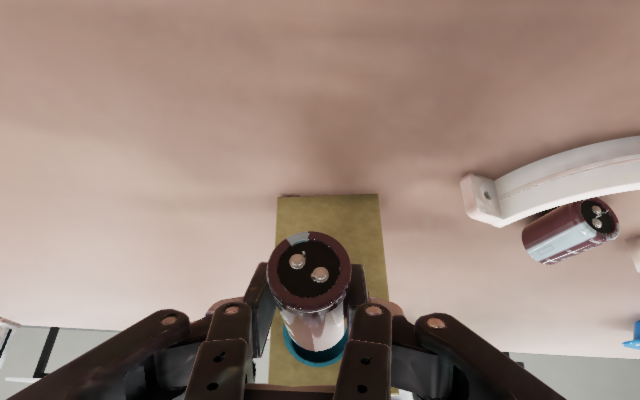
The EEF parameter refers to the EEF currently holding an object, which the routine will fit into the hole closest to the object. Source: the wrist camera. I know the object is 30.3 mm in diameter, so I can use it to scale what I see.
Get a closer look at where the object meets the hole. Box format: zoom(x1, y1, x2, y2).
zoom(220, 230, 390, 400)
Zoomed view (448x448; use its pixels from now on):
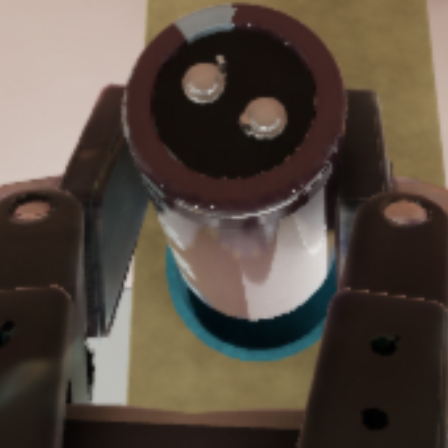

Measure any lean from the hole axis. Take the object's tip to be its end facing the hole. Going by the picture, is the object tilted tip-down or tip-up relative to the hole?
tip-down

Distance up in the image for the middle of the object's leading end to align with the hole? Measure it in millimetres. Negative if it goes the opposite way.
-1.9

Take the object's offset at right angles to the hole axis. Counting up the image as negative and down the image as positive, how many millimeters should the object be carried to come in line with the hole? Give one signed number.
+1.9 mm

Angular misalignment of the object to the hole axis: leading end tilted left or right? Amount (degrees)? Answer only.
Left, 0.4°

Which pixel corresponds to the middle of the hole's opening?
(259, 258)

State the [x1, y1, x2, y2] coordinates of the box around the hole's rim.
[175, 174, 343, 350]

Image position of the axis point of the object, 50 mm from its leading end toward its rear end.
(238, 127)

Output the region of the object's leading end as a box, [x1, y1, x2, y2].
[174, 156, 337, 321]

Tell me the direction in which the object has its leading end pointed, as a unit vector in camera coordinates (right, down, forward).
[0.04, 0.57, 0.82]

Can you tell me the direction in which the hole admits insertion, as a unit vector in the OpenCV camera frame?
[0.05, 0.49, 0.87]

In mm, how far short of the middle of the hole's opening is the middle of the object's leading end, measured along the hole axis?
Unclear when looking along the axis: about 2 to 23 mm. A side view would settle it.

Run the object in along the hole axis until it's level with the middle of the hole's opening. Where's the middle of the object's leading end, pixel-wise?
(259, 248)

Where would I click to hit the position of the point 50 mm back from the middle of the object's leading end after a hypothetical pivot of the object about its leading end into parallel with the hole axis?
(235, 161)
